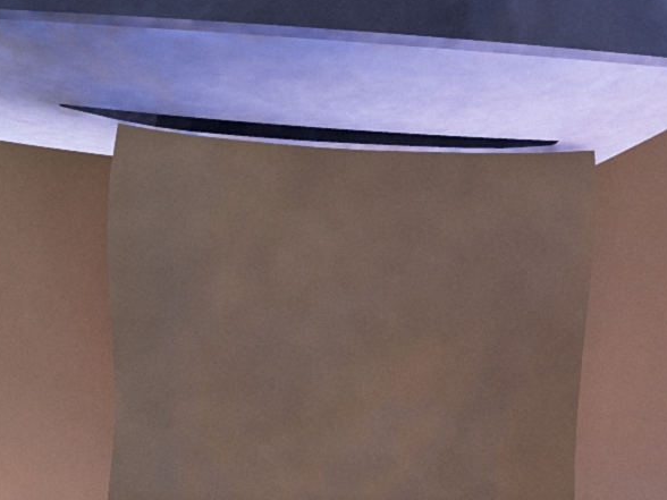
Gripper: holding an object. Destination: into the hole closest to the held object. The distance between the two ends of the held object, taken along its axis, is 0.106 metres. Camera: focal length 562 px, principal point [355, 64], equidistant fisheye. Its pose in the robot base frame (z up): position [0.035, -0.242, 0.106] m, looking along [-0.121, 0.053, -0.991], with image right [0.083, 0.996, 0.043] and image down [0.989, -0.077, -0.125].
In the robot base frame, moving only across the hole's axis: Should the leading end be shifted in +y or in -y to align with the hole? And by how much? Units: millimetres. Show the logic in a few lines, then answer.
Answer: Move right ≈ -6.5 mm, along [0.15, 0.99, 0.00]
Move away from the camera ≈ -0.9 mm, along [0.25, -0.03, -0.97]
y: -6.5 × 0.99 + -0.9 × -0.03 = -6.4 mm
Answer: -y, 6.4 mm
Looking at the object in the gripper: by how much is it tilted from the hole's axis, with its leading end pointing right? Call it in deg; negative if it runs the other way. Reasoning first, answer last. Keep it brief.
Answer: Leading end at [360, 141]
30 mm back along its center line: [343, 404]
If it were straight, that would be at [346, 403]
The difference has a component of 2.8 px left
At about 9.26 px/mm, that's 2.8 / 9.26 = 0.3 mm
Its tail end leans asin(0.3 / 30) = 1° that way, so its leading end points right
Answer: 1
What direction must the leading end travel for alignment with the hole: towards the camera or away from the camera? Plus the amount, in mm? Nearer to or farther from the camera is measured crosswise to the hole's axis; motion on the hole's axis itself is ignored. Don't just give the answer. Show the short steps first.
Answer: Leading end at [360, 141], hole at [304, 134]
Gap along the axis ≈ 0.2 mm
Pushed straight in, it lands at [361, 139]
Its miss has a component of 2.0 px away from the camera
Scale that way ≈ 2.16 px/mm
Offset = 2.0 / 2.16 = 0.9 mm
Answer: Towards, 0.9 mm
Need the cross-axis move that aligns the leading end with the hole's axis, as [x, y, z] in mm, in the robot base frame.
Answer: [-1.2, -6.4, 0.9]
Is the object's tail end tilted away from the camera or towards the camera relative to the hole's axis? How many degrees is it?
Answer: Towards, 1 deg
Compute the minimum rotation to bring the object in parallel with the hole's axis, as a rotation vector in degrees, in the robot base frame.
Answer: [0, 1, 1]
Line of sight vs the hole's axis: 76 deg
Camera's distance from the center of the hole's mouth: 6.4 cm
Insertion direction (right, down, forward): [0.05, -0.93, 0.37]
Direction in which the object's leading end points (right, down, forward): [0.06, -0.92, 0.39]
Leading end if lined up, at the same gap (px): [304, 136]
